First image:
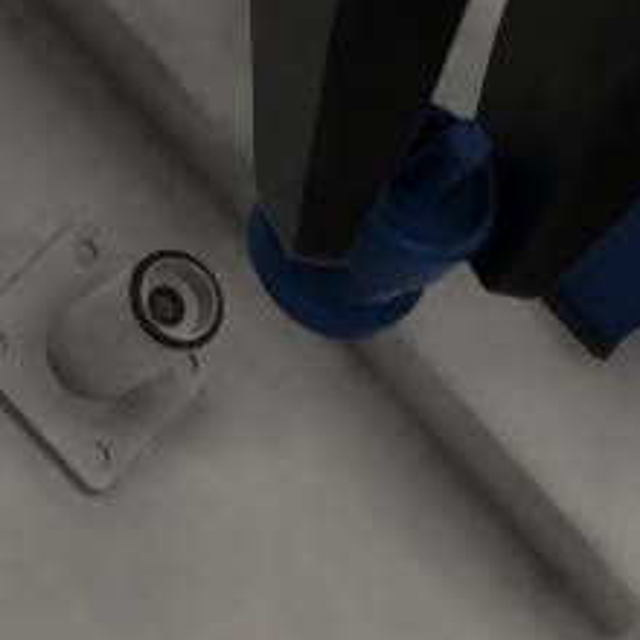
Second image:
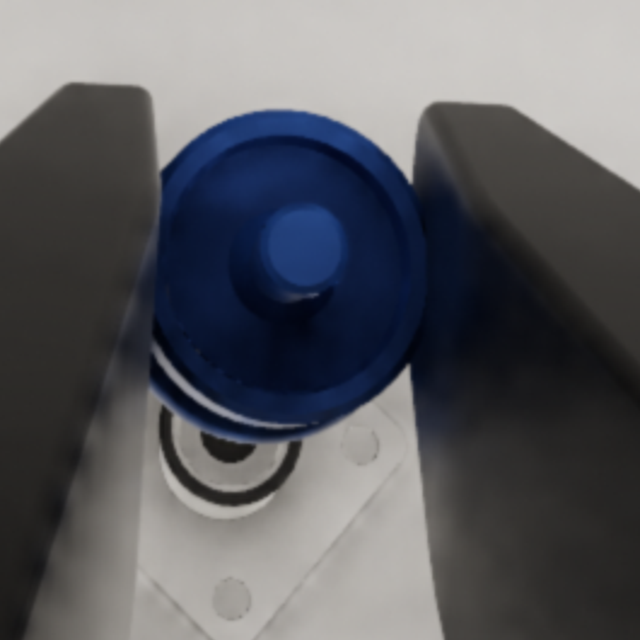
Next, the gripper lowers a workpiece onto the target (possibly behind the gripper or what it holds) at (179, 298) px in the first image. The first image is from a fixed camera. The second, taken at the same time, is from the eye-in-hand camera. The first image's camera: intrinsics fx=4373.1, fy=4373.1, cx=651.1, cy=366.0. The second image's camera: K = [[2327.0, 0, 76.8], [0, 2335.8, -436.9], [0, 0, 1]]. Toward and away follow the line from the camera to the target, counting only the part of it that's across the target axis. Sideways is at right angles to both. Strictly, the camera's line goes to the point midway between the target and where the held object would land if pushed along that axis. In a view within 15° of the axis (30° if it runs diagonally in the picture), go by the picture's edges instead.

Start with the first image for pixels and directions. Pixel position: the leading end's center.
[330, 253]

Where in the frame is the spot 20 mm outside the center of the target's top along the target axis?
[303, 221]

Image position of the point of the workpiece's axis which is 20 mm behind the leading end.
[457, 150]

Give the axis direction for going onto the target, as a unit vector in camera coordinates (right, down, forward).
[-0.56, 0.28, 0.78]

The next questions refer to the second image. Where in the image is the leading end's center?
[256, 288]

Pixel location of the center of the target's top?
[230, 427]

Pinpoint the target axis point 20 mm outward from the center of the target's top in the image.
[243, 391]

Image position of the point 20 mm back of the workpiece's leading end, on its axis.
[299, 251]

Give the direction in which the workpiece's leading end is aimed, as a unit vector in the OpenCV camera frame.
[-0.02, 0.37, 0.93]

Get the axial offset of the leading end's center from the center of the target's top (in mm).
24.9 mm

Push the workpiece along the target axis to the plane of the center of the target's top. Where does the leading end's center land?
[239, 350]

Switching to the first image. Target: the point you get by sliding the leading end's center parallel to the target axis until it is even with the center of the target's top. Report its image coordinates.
[174, 348]

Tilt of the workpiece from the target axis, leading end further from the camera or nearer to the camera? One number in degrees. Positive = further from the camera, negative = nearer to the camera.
0

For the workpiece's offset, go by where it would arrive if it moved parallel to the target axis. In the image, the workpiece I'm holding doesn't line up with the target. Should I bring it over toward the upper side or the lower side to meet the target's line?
upper

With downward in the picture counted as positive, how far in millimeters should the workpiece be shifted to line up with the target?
-3.2 mm

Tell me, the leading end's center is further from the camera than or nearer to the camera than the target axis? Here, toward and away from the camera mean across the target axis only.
Nearer

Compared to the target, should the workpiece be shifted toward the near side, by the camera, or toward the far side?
Toward the far side, 2.9 mm.

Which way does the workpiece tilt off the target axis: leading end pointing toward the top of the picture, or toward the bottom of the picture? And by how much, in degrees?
Down, 5°

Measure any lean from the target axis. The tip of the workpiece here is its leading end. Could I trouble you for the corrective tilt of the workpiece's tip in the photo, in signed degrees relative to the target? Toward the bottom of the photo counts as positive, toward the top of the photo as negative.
-5°
